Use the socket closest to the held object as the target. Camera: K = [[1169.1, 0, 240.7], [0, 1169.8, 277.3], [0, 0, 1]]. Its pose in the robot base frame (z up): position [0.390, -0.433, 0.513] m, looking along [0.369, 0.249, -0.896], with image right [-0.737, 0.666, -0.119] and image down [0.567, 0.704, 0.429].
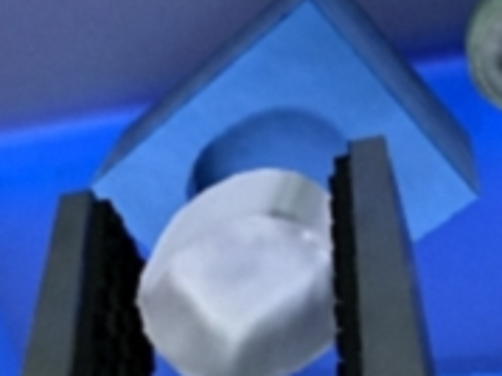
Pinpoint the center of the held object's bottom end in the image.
[256, 256]
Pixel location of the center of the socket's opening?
[273, 188]
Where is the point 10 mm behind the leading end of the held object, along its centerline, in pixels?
[247, 288]
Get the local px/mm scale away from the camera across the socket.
5.5
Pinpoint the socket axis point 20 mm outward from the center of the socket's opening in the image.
[261, 235]
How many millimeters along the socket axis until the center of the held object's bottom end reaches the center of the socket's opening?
37.7 mm
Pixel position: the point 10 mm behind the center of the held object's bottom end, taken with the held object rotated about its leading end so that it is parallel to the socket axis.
[248, 288]
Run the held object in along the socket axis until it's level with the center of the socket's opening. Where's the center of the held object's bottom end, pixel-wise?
[280, 163]
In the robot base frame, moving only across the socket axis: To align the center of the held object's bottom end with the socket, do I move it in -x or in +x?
+x
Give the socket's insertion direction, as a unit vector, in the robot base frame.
[0.00, 0.00, -1.00]
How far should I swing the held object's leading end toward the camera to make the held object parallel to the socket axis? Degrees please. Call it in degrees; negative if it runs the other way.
0
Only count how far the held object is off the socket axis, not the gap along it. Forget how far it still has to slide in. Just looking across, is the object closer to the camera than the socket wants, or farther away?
closer
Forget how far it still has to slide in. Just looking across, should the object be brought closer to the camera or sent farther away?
farther away
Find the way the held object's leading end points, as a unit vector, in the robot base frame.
[-0.01, 0.01, -1.00]
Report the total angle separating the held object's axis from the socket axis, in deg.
1°
